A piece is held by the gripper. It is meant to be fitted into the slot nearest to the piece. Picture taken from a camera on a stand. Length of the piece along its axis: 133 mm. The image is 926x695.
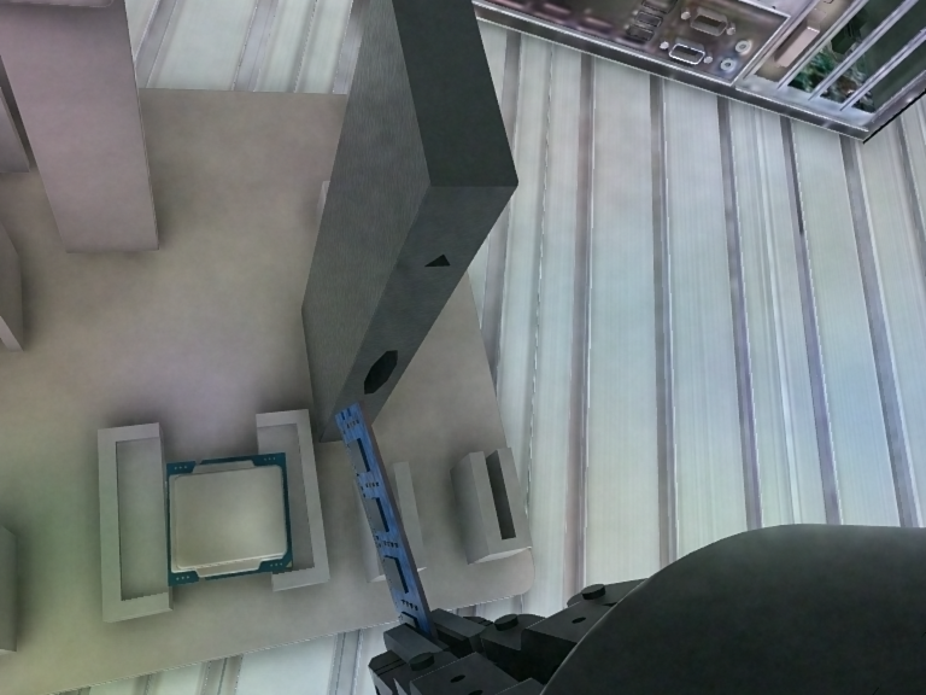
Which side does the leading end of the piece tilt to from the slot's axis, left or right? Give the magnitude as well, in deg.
Left, 8°

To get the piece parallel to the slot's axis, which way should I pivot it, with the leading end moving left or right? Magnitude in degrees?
Right, 8°

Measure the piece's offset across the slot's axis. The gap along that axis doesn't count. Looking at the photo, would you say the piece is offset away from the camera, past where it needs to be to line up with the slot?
No

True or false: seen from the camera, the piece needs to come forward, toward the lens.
False

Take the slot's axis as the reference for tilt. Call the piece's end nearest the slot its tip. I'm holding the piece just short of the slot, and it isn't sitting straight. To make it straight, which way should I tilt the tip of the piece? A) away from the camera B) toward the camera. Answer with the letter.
A
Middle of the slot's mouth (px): x=379, y=373
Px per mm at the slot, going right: 3.7
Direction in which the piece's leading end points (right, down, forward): [-0.31, -0.95, 0.08]
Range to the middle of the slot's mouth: 20.8 cm
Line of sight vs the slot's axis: 71°
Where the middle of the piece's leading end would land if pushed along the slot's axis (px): x=341, y=361
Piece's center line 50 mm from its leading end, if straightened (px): x=379, y=616
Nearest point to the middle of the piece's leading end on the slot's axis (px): x=387, y=417
